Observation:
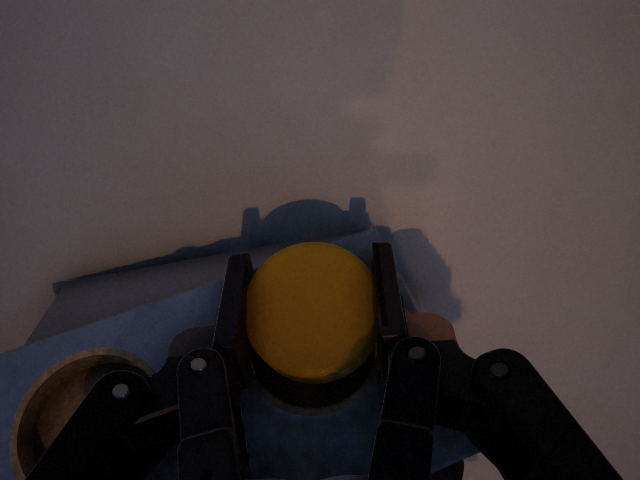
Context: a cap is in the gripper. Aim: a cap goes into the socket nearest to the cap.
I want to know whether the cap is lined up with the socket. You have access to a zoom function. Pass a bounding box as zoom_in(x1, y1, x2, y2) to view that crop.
zoom_in(210, 210, 480, 480)
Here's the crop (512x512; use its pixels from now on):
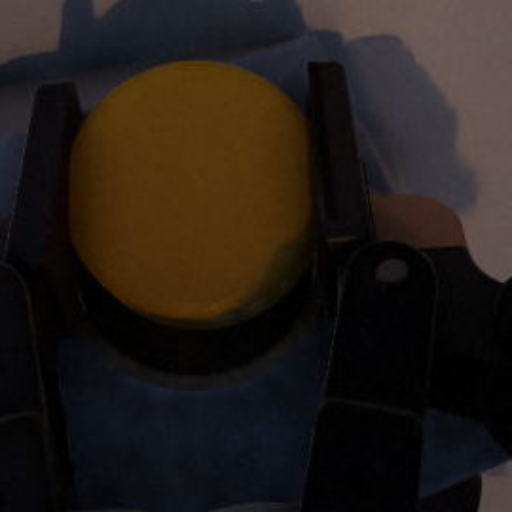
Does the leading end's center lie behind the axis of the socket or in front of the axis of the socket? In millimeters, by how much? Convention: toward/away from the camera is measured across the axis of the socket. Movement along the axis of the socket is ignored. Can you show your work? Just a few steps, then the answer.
Leading end at (200, 205), socket at (194, 248)
Gap along the axis ≈ 5.0 mm
Pushed straight in, it lands at (201, 215)
Its miss has a component of 32.6 px away from the viewer
Scale that way ≈ 5.51 px/mm
Offset = 32.6 / 5.51 = 5.9 mm
=> behind, 5.9 mm
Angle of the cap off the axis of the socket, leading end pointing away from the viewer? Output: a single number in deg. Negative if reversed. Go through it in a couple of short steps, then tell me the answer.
Leading end at (200, 205)
10 mm back along its center line: (195, 190)
If it were straight, that would be at (200, 184)
The difference has a component of 5.3 px toward the viewer
At about 5.8 px/mm, that's 5.3 / 5.8 = 0.9 mm
Its rear end leans asin(0.9 / 10) = 5° that way, so its leading end points away from the viewer
=> 5
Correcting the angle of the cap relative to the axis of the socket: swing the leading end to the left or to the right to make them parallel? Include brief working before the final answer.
Leading end at (200, 205)
10 mm back along its center line: (195, 190)
If it were straight, that would be at (200, 184)
The difference has a component of 4.5 px to the left
At about 6.14 px/mm, that's 4.5 / 6.14 = 0.7 mm
Its rear end leans asin(0.7 / 10) = 4° that way, so its leading end points to the right
=> left
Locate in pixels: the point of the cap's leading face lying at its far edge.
(193, 92)
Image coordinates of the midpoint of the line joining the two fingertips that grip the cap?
(194, 104)
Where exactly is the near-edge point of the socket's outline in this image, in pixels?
(201, 375)
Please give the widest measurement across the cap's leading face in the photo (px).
243 px
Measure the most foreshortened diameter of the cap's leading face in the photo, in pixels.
236 px
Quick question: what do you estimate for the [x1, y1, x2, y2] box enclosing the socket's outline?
[71, 135, 317, 375]
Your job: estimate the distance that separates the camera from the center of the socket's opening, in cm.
17.0 cm
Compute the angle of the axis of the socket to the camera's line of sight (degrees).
17°
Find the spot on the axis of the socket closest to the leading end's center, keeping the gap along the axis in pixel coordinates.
(193, 239)
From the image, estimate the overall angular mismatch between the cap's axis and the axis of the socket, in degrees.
7°
